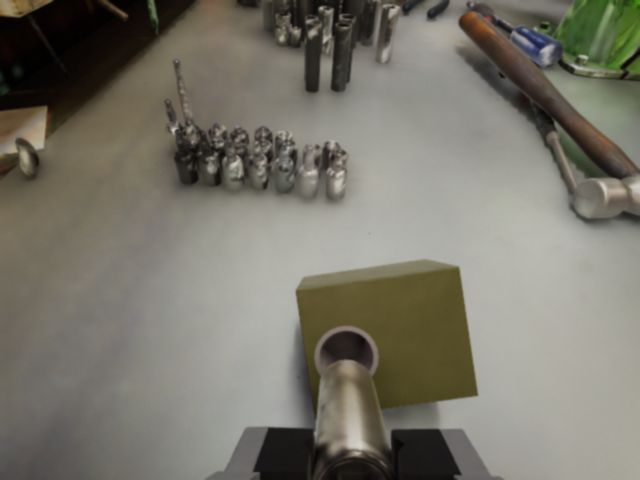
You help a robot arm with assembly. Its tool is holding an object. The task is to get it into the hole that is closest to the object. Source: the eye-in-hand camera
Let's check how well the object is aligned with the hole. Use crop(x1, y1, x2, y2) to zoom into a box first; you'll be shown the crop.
crop(240, 250, 470, 480)
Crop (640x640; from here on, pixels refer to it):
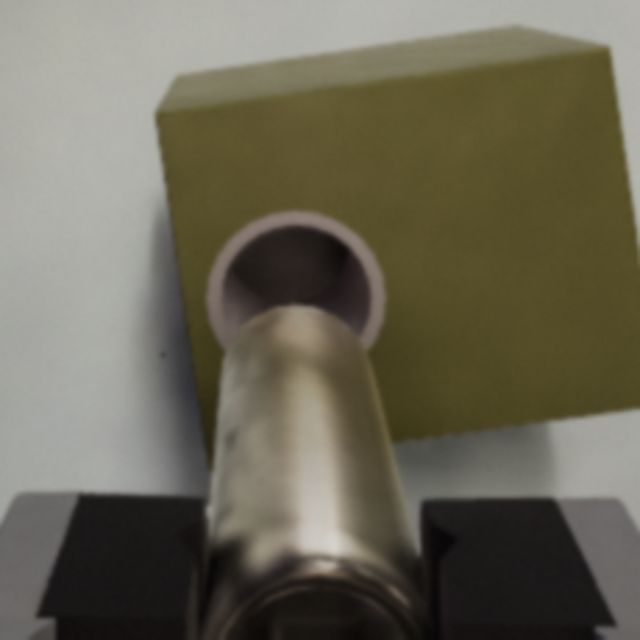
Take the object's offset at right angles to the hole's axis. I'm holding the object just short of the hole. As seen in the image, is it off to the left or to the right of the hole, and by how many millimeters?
To the left, 1.3 mm
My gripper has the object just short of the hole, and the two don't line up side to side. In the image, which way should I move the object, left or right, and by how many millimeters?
Right, 1.3 mm
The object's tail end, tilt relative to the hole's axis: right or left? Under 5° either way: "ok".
ok
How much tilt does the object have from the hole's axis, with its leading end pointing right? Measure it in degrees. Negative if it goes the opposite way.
1
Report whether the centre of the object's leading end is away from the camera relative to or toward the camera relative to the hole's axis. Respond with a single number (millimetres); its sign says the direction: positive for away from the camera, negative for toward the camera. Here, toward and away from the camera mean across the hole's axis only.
4.4
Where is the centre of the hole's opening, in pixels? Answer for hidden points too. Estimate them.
(296, 298)
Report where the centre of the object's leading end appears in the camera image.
(296, 374)
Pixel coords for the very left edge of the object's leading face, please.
(222, 383)
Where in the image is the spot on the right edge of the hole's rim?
(370, 288)
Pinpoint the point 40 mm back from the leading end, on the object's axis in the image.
(312, 594)
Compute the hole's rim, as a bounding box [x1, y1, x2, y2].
[220, 224, 371, 372]
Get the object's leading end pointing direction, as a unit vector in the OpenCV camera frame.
[0.04, -0.04, 1.00]
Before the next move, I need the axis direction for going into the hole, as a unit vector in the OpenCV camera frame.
[0.02, -0.01, 1.00]
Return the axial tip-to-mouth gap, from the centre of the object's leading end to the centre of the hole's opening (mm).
13.1 mm
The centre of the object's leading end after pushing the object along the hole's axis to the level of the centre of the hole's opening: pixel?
(290, 333)
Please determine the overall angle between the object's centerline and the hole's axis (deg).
2°
